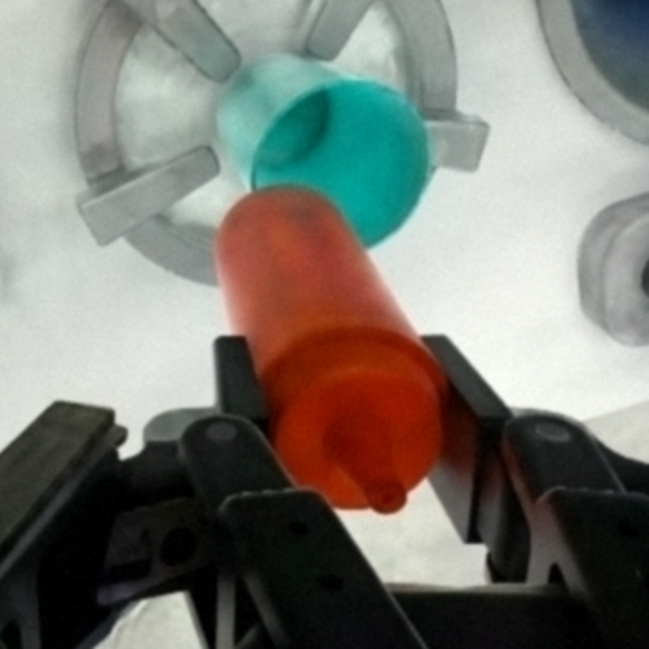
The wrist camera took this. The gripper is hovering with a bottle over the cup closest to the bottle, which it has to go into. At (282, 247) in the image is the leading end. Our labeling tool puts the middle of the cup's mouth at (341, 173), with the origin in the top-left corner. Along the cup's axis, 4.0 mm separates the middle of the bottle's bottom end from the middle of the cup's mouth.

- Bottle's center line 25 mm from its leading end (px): (296, 280)
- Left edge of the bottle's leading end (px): (214, 247)
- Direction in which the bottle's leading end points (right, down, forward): [0.02, -0.33, 0.94]
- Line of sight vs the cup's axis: 27°
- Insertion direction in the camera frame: [-0.12, -0.40, 0.91]
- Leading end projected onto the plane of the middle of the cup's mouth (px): (278, 242)

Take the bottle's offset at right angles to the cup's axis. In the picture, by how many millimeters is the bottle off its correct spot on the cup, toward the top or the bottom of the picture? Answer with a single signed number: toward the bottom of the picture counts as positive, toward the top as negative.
+18.6 mm

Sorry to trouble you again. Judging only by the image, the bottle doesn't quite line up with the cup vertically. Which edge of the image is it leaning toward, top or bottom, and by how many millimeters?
Bottom, 18.6 mm

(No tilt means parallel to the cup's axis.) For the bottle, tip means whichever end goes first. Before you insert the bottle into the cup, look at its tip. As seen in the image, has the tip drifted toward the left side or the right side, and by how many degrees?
The right side, 8 degrees

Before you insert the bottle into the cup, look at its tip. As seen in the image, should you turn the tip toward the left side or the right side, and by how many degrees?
The left side, 8 degrees
